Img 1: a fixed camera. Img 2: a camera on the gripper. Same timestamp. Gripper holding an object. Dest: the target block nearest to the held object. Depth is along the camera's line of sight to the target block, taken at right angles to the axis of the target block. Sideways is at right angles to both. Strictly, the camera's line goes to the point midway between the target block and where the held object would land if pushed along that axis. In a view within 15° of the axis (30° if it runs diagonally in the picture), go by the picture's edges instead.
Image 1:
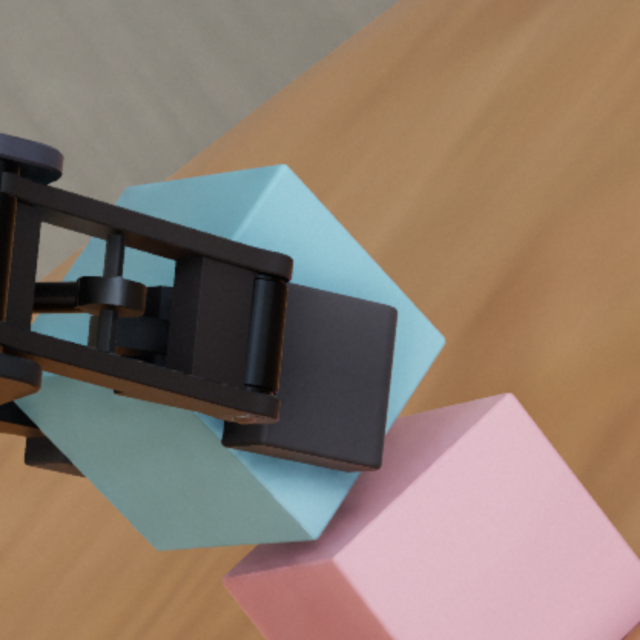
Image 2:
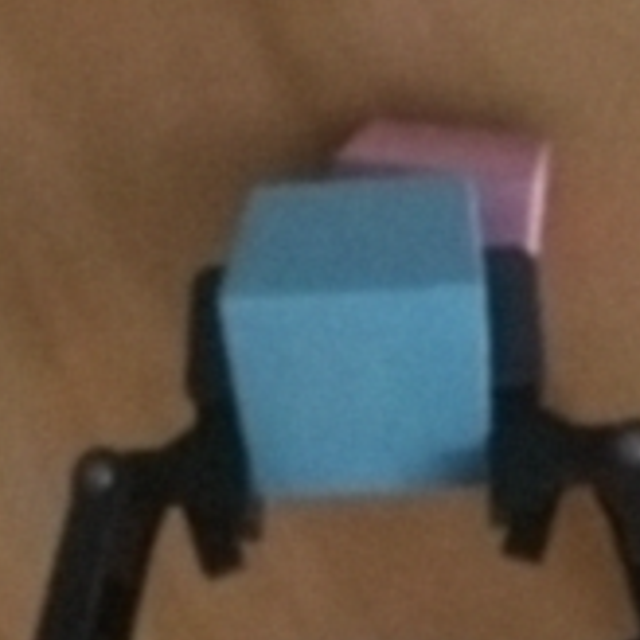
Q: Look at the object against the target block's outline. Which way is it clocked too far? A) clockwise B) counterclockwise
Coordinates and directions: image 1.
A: B

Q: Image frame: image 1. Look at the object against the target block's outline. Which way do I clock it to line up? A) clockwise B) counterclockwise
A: A

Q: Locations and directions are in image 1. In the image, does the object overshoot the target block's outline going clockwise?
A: No.

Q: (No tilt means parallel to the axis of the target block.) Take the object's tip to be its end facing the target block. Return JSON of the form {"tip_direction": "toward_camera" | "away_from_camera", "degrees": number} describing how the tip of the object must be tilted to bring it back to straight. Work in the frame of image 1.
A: {"tip_direction": "toward_camera", "degrees": 14}

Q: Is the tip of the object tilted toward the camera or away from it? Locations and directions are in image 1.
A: away

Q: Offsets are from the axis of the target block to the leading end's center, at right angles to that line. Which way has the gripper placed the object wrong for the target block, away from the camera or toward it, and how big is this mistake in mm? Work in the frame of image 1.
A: Away from the camera, 6.4 mm.

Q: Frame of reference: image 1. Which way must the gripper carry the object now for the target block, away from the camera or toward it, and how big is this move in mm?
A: Toward the camera, 6.4 mm.

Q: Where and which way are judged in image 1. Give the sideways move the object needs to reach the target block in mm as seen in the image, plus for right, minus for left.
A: +2.8 mm

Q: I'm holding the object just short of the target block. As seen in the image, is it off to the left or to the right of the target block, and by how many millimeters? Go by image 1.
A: To the left, 2.8 mm

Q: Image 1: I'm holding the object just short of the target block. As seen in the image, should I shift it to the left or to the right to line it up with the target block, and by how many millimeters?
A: To the right, 2.8 mm

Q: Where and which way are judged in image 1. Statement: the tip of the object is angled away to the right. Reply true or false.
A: true

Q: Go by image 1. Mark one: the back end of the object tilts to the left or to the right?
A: left

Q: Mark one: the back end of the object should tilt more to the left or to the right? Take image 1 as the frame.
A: right
